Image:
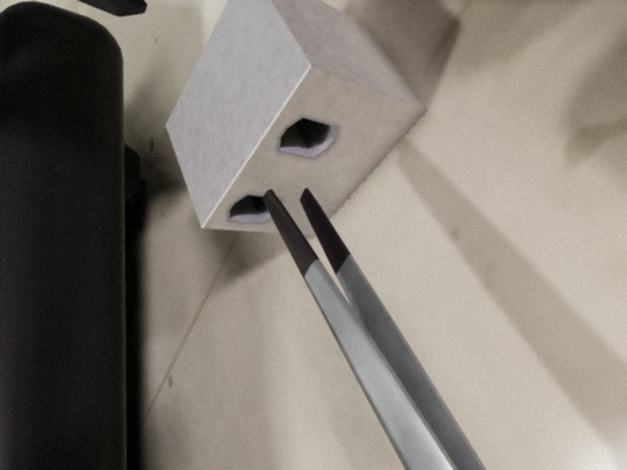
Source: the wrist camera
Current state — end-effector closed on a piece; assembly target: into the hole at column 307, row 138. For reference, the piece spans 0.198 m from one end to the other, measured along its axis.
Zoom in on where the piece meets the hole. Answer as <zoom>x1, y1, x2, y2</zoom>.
<zoom>120, 20, 460, 360</zoom>
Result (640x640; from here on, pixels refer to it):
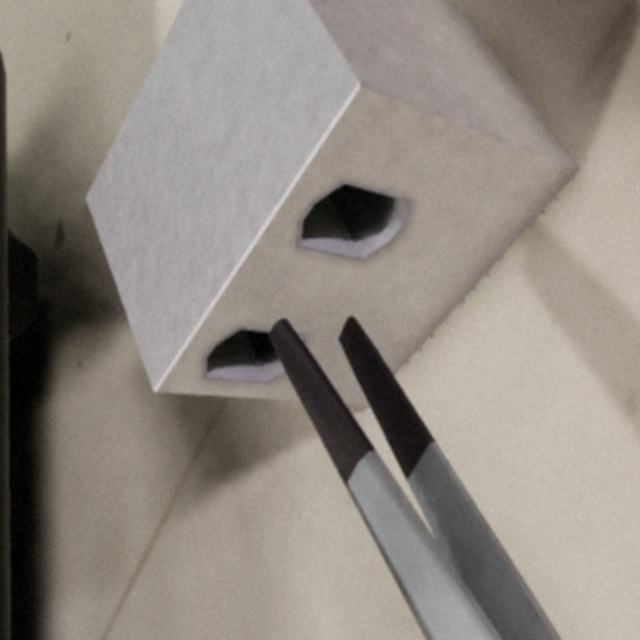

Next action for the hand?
Tilt the piece's tail end 4° to the left and 4° away from the viewer, pivoting on its leading end. Move the piece 0.0144 m to the right and 0.0041 m toward the viewer. Then push it straight in.
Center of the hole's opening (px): (354, 223)
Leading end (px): (313, 328)
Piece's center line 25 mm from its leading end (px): (377, 440)
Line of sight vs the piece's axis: 52°
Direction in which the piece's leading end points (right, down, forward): [-0.43, -0.73, 0.53]
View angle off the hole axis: 51°
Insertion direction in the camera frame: [-0.39, -0.79, 0.48]
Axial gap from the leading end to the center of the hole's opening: 0.0126 m
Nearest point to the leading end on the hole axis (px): (383, 276)
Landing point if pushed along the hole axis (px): (287, 275)
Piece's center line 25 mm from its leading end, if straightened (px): (371, 449)
